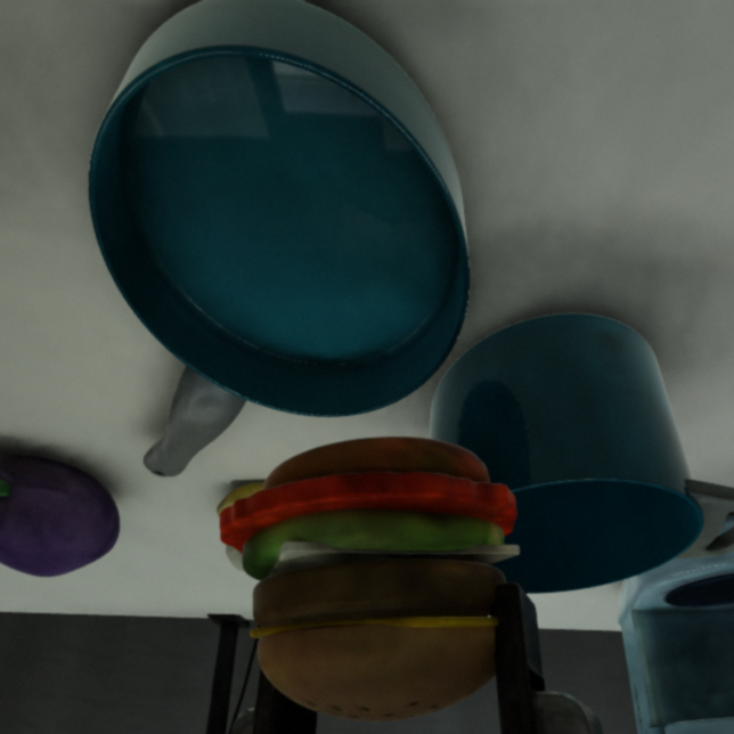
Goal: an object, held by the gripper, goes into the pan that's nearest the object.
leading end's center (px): (376, 482)
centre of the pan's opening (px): (294, 296)
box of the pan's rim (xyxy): [96, 52, 461, 413]
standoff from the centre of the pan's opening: 65 mm
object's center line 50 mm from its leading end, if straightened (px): (370, 654)
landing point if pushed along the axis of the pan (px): (383, 316)
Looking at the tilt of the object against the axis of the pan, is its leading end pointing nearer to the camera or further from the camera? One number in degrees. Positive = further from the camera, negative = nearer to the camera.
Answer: -11
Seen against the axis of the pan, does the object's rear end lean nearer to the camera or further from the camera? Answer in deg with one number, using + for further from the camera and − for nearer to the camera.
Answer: 11
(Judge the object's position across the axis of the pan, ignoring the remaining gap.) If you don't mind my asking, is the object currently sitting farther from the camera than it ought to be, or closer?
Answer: farther
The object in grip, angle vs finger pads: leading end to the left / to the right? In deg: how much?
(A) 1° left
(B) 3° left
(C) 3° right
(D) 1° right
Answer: C
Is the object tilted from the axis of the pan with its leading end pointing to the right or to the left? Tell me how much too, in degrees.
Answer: left, 7°
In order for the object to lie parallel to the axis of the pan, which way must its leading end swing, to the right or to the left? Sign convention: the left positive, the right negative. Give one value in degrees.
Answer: -7
